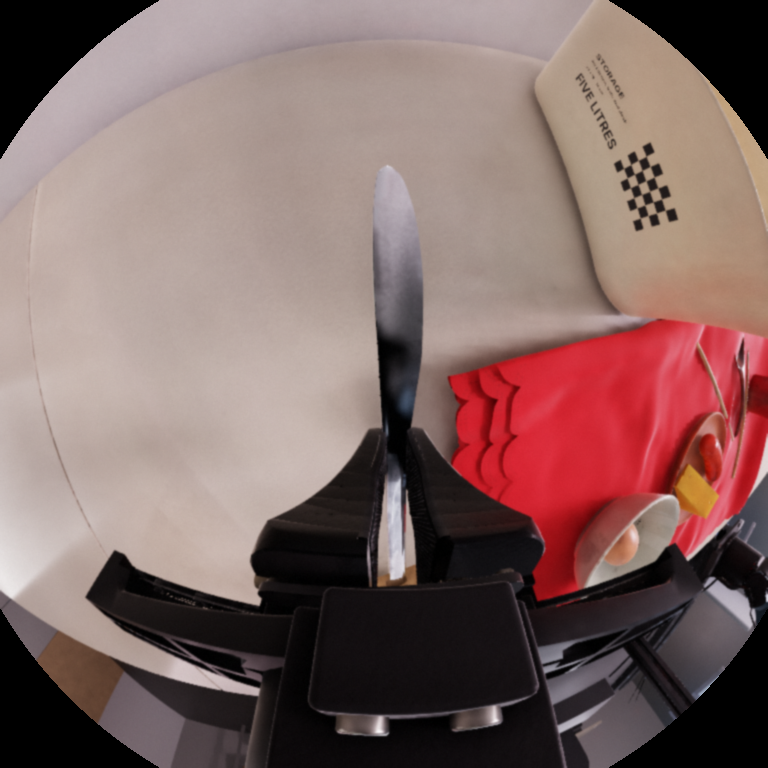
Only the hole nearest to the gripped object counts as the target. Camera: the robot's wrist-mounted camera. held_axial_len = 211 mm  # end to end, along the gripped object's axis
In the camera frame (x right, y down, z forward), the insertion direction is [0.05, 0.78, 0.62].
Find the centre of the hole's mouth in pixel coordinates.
(396, 581)

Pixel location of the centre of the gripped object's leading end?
(397, 577)

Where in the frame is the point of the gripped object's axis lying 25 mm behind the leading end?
(397, 558)

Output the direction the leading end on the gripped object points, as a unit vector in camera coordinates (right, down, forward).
[0.03, 0.90, 0.44]

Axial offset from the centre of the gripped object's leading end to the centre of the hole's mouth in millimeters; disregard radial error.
Hard to tell from nearly end-on: about 0 to 12 mm. A look from the side would settle it.

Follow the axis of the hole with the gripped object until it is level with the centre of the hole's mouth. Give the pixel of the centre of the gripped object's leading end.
(397, 578)

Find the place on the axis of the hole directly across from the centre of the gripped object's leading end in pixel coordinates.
(396, 579)

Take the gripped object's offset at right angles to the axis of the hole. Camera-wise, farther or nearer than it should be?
Farther

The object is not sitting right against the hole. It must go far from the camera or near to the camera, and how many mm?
Near to the camera, by 2 mm.

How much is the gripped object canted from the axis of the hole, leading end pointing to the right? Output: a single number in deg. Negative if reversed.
-1

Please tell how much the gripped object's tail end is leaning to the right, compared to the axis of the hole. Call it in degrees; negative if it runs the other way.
1

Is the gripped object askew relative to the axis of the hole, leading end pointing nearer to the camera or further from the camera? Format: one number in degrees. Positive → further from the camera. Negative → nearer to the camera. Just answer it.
-12
